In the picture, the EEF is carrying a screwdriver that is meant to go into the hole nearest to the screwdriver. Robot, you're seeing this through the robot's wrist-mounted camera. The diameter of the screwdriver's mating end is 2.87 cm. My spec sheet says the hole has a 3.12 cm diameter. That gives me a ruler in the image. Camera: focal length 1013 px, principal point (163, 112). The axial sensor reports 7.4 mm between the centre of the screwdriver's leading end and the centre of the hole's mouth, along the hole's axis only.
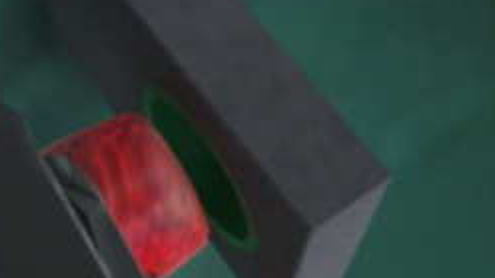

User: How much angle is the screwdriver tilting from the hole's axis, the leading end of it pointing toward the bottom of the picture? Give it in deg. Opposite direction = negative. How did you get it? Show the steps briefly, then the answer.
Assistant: Leading end at (174, 173)
10 mm back along its center line: (124, 203)
If it were straight, that would be at (126, 205)
The difference has a component of 2.6 px toward the top of the picture
At about 5.92 px/mm, that's 2.6 / 5.92 = 0.4 mm
Its rear end leans asin(0.4 / 10) = 2° that way, so its leading end points toward the bottom of the picture
Final answer: 2

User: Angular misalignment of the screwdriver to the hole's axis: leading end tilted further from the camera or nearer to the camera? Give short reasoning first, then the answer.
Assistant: If it were straight, the screwdriver would be seen about 77° from end-on
It's seen about 81° from end-on
Its rear end leans 81 - 77 = 4° further from the camera, so its leading end points nearer to the camera
Final answer: Nearer

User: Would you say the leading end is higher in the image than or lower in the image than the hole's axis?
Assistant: Higher

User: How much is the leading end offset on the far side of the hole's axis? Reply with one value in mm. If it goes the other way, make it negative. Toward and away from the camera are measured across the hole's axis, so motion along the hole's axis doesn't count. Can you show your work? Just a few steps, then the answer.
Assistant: Leading end at (174, 173), hole at (197, 169)
Gap along the axis ≈ 7.4 mm
Pushed straight in, it lands at (209, 151)
Its miss has a component of 20.1 px nearer to the camera
Scale that way ≈ 1.37 px/mm
Offset = 20.1 / 1.37 = 14.7 mm
Final answer: -14.7
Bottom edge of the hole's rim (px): (243, 240)
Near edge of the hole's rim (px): (216, 157)
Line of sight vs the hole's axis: 76 degrees
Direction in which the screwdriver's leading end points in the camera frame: [0.86, -0.49, 0.17]
